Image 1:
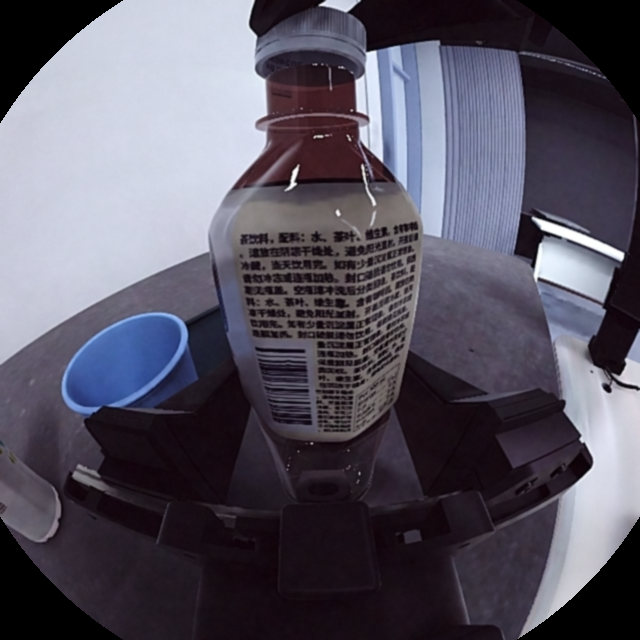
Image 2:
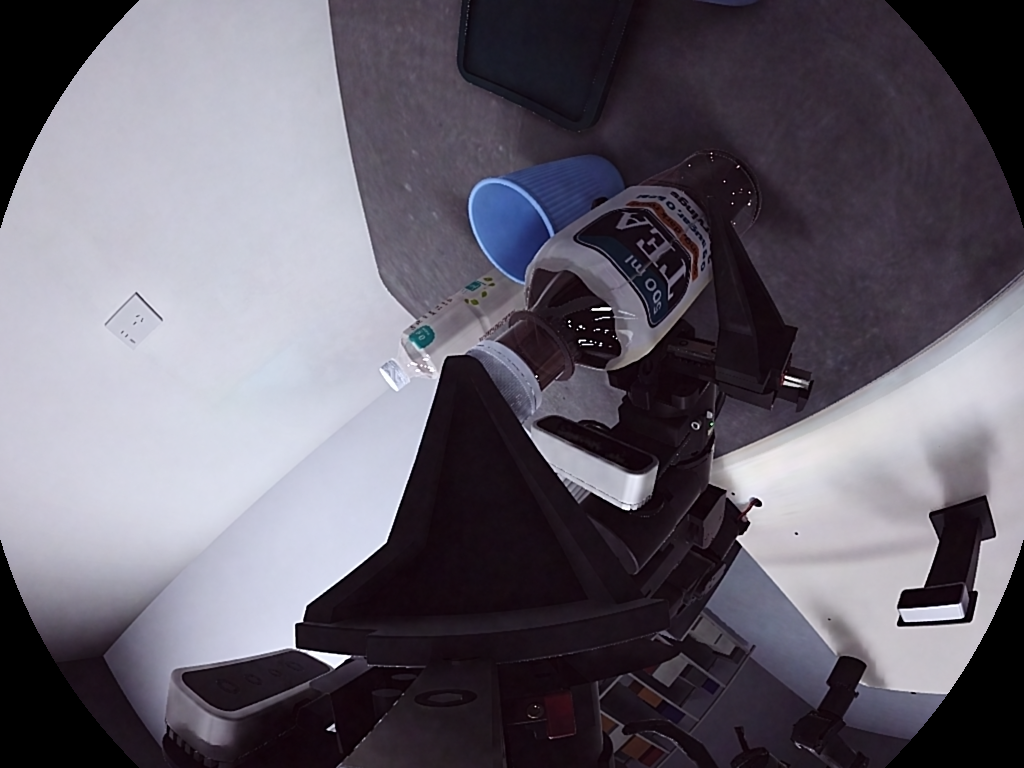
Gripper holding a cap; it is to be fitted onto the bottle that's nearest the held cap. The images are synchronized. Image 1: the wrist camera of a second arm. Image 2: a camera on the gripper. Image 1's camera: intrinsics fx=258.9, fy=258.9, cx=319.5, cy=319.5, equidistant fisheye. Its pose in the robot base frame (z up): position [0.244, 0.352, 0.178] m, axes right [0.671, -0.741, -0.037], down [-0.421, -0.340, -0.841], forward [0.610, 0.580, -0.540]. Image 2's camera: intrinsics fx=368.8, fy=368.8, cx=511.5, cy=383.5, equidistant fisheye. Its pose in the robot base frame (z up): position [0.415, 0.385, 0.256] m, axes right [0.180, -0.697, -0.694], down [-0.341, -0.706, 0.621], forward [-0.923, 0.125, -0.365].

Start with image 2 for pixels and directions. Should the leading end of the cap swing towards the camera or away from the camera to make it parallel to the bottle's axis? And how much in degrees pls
Towards, 4°
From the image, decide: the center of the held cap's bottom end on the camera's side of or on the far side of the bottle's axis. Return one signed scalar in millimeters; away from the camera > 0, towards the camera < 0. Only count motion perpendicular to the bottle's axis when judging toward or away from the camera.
0
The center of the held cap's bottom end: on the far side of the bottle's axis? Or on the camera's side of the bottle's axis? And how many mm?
0 mm
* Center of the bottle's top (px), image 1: (310, 79)
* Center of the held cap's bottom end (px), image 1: (309, 70)
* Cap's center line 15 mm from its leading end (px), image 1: (311, 30)
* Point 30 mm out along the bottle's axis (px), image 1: (306, 2)
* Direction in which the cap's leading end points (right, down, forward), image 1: [-0.03, 0.86, 0.51]
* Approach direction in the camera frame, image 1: [0.04, 0.84, 0.54]
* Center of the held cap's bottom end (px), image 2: (508, 375)
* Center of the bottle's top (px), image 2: (513, 370)
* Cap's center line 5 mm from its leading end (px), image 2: (498, 384)
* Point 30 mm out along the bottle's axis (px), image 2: (448, 427)
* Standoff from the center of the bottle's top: 3 mm
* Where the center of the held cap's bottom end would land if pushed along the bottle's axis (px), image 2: (513, 370)
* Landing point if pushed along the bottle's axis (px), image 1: (310, 78)
